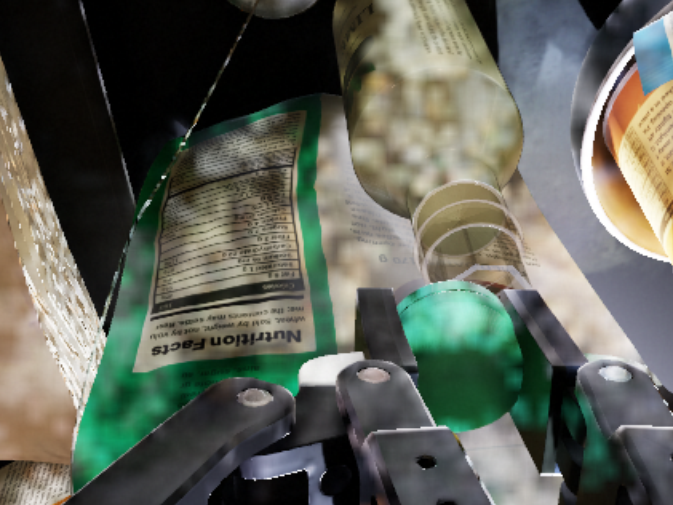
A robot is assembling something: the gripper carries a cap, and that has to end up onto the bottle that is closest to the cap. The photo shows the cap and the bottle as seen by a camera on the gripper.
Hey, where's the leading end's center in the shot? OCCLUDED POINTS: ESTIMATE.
(447, 330)

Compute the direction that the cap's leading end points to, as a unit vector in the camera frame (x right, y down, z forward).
[-0.06, -0.56, 0.83]

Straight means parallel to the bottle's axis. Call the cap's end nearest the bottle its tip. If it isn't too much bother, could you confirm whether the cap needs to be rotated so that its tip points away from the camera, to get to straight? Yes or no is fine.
No

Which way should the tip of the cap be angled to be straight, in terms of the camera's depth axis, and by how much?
Toward the camera, 5°

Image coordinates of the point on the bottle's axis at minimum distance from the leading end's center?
(493, 330)

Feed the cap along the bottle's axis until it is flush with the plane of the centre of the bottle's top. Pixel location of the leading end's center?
(439, 300)

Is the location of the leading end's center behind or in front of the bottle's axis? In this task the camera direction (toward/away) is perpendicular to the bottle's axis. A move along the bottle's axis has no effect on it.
in front

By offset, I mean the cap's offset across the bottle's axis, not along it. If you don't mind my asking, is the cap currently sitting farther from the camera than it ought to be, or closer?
closer

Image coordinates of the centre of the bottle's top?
(484, 300)

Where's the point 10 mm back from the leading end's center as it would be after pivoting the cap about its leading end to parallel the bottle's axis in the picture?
(455, 364)

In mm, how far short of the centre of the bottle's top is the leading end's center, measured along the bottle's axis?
9.5 mm

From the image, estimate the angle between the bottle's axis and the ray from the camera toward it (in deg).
43°

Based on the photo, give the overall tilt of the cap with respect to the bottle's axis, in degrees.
5°
